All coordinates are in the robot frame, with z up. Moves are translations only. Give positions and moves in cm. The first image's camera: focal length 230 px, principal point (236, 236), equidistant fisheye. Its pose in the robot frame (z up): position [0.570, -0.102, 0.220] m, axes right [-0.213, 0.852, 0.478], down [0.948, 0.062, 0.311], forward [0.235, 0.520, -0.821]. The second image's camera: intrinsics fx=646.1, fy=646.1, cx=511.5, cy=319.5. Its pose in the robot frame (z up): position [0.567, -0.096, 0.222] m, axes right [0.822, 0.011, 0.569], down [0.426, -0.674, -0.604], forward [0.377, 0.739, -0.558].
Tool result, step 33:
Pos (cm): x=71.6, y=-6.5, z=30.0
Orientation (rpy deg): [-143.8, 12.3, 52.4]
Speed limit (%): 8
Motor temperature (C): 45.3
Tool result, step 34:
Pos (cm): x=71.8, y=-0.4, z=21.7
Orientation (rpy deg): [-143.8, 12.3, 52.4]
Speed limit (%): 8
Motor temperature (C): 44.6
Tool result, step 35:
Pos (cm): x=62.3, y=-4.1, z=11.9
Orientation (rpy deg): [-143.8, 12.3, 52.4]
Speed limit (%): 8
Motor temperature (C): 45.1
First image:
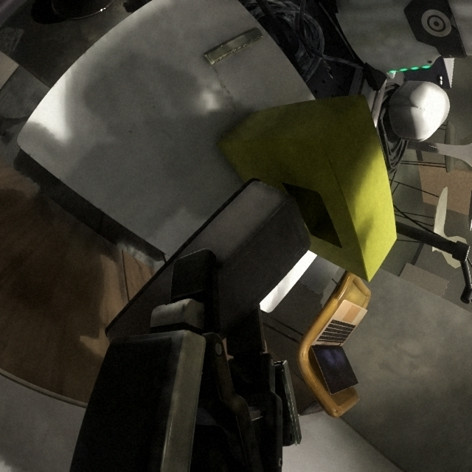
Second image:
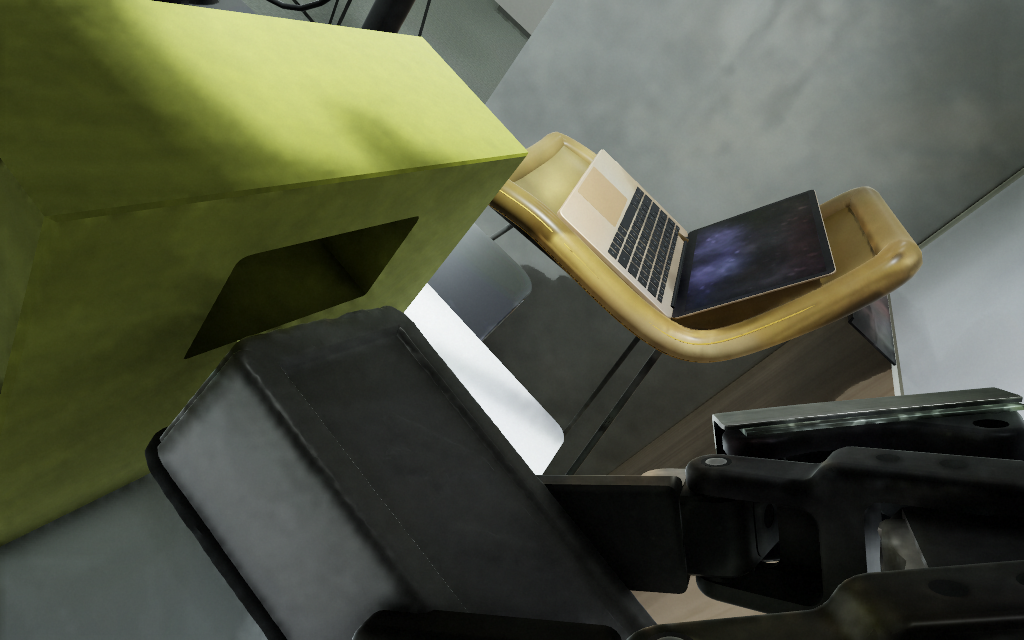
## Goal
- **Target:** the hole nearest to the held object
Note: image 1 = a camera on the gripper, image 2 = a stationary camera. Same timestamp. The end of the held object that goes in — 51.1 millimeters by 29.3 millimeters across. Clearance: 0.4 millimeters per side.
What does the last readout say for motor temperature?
45.1 C

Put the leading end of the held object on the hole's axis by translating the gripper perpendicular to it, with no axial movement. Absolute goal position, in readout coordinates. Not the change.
x=63.3, y=-2.7, z=12.2

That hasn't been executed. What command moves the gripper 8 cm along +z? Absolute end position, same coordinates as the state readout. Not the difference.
x=62.3, y=-4.1, z=19.9
